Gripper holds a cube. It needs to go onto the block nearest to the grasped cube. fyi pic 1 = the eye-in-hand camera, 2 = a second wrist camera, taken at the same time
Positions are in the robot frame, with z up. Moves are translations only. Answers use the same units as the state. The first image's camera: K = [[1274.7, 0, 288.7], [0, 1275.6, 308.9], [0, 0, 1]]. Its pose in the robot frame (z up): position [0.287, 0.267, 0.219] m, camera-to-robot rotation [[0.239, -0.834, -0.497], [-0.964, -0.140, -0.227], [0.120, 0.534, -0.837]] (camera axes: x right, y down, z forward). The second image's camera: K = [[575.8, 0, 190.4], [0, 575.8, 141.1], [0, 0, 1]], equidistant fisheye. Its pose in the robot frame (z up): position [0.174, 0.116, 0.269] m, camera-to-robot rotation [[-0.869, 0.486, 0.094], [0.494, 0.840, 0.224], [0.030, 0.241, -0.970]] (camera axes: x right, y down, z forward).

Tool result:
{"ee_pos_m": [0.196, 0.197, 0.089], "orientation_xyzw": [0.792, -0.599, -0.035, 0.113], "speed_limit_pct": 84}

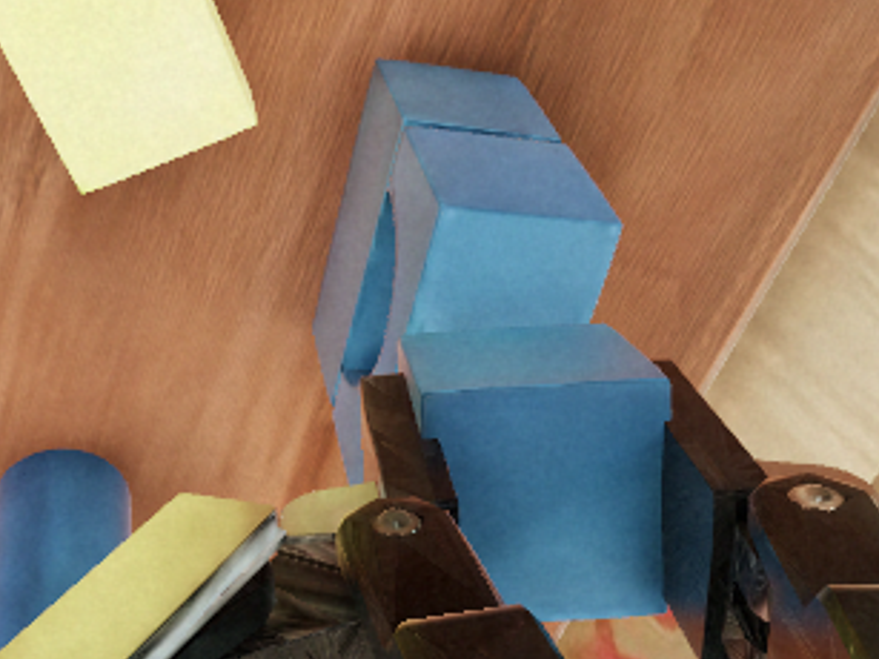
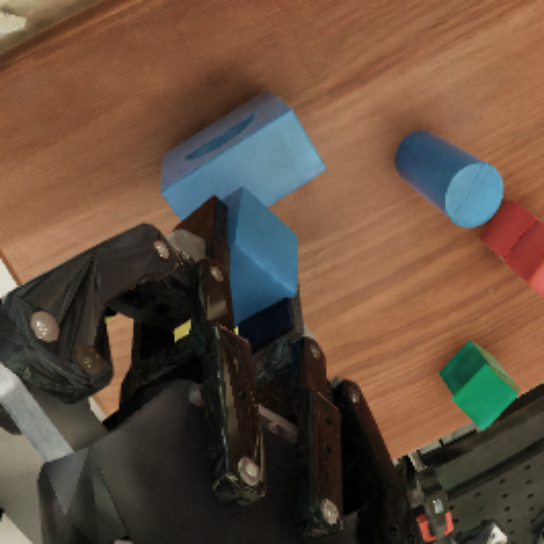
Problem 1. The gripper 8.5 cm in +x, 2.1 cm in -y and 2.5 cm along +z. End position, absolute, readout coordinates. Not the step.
[0.281, 0.176, 0.114]

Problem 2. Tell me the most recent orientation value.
[0.792, -0.599, -0.035, 0.113]
